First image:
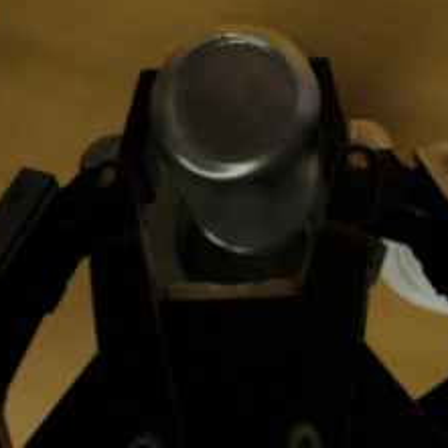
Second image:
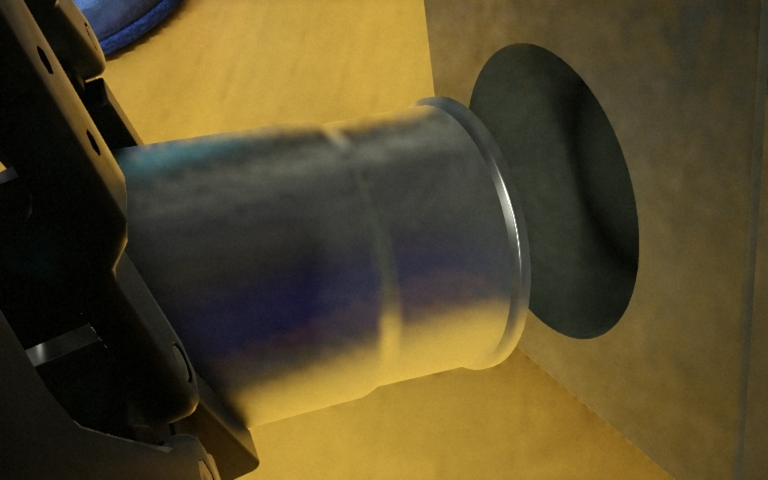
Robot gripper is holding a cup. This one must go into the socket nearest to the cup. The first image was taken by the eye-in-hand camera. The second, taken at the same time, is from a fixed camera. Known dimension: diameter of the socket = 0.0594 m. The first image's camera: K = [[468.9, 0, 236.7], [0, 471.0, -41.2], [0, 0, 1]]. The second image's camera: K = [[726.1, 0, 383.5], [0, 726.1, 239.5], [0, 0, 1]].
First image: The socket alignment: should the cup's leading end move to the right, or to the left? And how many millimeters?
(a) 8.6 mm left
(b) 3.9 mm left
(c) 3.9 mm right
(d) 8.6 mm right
a

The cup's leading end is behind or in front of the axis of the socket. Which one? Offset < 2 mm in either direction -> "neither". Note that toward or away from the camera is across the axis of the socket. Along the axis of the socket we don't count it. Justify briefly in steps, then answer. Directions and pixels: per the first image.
The first image: leading end at (250, 177), socket at (240, 223)
The second image: leading end at (450, 233), socket at (538, 195)
Let g be the gap along the axis, d the offset away from the first image's camera, and s the offset to the right in the first image
s ≈ 8.6 mm
In the first image it looks 15.4 mm out along the axis: 0.33 g + 0.94 d - 0.05 s = 15.4
In the second image it looks 19.5 mm out along the axis: 0.87 g + 0.34 d + 0.35 s = 19.5
Solving: g = 14.3 mm, d = 11.8 mm
So: Behind

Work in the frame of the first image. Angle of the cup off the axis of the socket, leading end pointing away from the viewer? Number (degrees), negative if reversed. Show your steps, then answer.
Leading end at (250, 177)
50 mm back along its center line: (241, 133)
If it were straight, that would be at (239, 118)
The difference has a component of 14.4 px toward the viewer
At about 2.59 px/mm, that's 14.4 / 2.59 = 5.6 mm
Its back end leans asin(5.6 / 50) = 6° that way, so its leading end points away from the viewer
So: +6
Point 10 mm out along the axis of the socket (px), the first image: (238, 215)
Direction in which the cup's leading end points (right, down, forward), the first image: [0.09, 0.66, 0.75]
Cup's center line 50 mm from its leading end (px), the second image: (215, 283)
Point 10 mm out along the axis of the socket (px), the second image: (494, 208)
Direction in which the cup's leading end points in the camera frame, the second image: [0.91, -0.19, 0.37]
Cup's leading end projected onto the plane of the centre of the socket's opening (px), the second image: (509, 216)
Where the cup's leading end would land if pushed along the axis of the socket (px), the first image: (253, 190)
